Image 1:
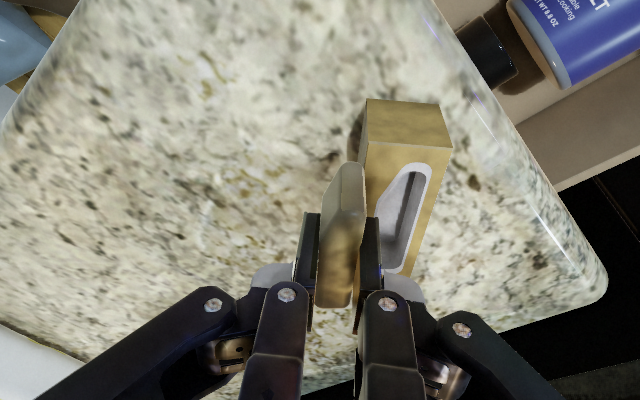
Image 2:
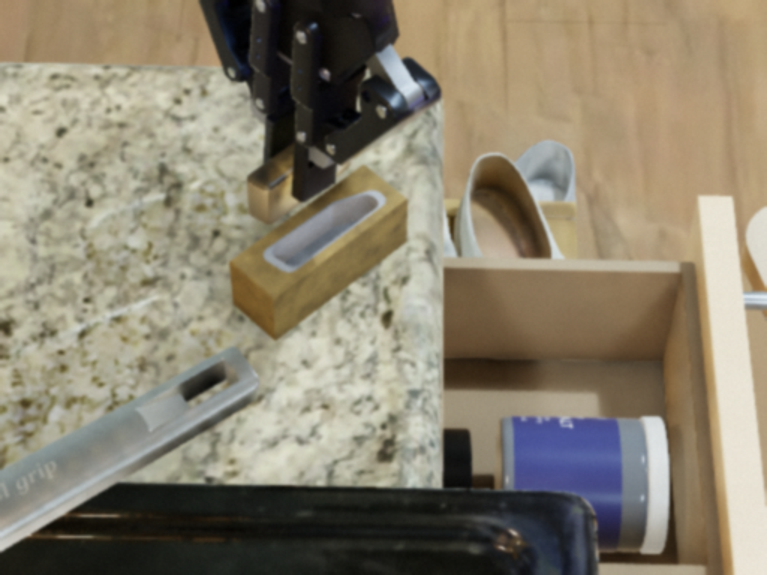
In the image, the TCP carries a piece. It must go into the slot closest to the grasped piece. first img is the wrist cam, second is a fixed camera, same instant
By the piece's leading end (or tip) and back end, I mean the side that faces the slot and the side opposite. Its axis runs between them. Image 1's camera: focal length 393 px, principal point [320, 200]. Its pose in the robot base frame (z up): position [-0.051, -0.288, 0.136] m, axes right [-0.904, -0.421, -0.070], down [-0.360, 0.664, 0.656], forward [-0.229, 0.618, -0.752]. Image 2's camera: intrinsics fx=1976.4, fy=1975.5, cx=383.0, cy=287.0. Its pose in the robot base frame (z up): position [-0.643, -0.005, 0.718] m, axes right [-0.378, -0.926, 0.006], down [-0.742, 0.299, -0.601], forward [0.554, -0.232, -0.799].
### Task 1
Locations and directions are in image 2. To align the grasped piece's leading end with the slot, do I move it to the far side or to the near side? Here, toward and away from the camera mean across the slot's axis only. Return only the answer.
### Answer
near side
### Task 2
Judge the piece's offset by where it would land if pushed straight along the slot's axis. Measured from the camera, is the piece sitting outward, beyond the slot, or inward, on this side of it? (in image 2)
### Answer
Outward
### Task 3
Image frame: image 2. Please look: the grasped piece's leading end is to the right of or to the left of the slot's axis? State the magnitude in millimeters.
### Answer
10.8 mm left
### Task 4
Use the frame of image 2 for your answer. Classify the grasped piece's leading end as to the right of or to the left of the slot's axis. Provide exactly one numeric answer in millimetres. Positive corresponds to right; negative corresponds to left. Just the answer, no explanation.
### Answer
-10.8
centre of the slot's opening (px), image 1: [392, 226]
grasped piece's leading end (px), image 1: [337, 214]
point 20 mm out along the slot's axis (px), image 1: [396, 264]
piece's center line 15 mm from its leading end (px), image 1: [336, 242]
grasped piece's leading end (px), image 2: [300, 189]
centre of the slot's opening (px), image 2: [325, 227]
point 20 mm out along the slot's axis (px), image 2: [324, 198]
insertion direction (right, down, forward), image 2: [-0.01, 0.60, 0.80]
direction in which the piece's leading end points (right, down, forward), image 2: [0.00, 0.59, 0.80]
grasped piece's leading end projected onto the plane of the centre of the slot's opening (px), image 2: [300, 192]
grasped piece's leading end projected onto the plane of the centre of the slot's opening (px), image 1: [337, 211]
